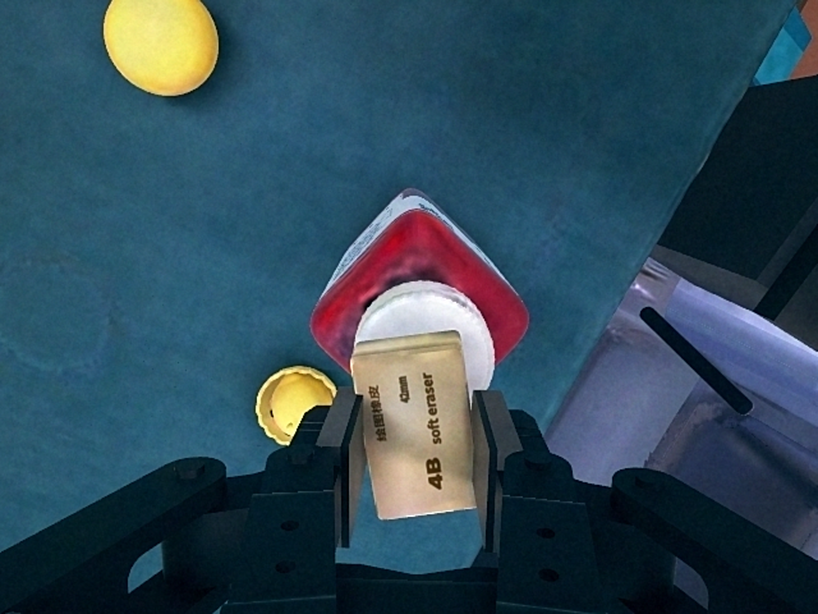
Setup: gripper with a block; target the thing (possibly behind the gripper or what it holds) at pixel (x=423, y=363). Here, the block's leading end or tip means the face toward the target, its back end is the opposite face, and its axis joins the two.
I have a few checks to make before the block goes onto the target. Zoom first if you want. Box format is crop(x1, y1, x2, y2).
crop(250, 210, 560, 520)
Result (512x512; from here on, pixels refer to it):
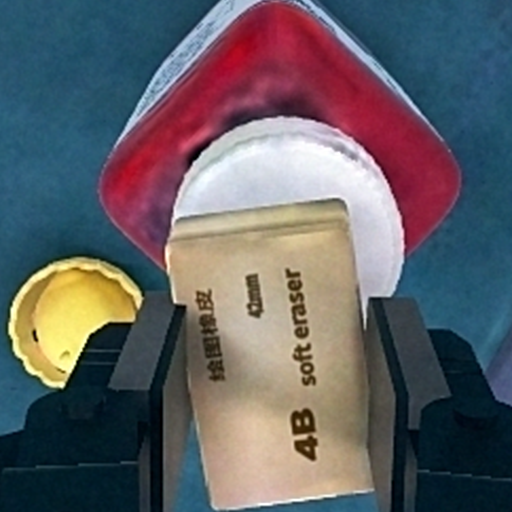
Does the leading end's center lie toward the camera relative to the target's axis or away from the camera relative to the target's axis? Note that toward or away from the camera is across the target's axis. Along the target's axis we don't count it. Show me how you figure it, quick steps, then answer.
Leading end at (278,337), target at (287,253)
Gap along the axis ≈ 12.8 mm
Pushed straight on, it lands at (276,307)
Its miss has a component of 53.0 px away from the camera
Scale that way ≈ 5.6 px/mm
Offset = 53.0 / 5.6 = 9.5 mm
=> Away
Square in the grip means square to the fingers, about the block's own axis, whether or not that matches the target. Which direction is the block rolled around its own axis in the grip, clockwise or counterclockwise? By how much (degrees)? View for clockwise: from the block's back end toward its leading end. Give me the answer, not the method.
9 deg counterclockwise
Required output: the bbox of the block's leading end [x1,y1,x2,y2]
[171, 194, 379, 471]
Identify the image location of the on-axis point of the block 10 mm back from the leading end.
(278,365)
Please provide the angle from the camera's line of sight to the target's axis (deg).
19
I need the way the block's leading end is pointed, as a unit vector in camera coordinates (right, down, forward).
[0.02, -0.24, 0.97]
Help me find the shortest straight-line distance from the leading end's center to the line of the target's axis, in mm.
9.8
